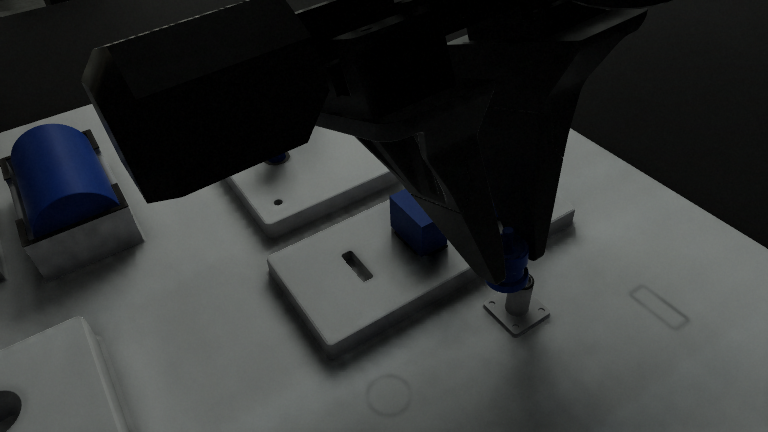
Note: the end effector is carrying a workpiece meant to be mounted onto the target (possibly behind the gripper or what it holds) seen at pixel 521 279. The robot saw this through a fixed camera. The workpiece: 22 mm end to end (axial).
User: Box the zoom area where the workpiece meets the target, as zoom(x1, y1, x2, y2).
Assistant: zoom(460, 200, 570, 310)
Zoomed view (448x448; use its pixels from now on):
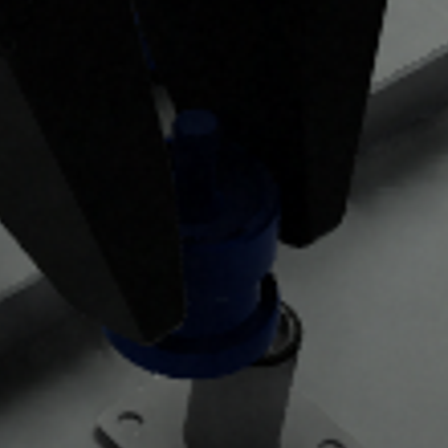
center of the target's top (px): x=252, y=324
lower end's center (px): x=188, y=317
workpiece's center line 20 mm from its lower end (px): x=195, y=141
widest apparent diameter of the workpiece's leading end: 179 px
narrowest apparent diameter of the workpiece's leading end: 129 px
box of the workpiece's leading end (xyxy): [99, 254, 278, 384]
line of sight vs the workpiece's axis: 43°
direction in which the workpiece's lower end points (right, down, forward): [0.11, 0.75, 0.65]
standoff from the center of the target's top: 3 mm
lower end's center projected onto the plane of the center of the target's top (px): x=185, y=338
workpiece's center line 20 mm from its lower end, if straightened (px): x=216, y=147
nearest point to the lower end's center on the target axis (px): x=256, y=304
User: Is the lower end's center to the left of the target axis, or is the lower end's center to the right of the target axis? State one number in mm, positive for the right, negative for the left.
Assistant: -5
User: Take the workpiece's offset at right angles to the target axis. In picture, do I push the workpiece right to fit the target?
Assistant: Yes
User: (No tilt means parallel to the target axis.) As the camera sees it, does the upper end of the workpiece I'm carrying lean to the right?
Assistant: No
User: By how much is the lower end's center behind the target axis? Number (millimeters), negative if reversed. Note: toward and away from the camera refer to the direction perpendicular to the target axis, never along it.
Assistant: -3
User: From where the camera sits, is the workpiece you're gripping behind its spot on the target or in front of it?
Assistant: In front
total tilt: 5°
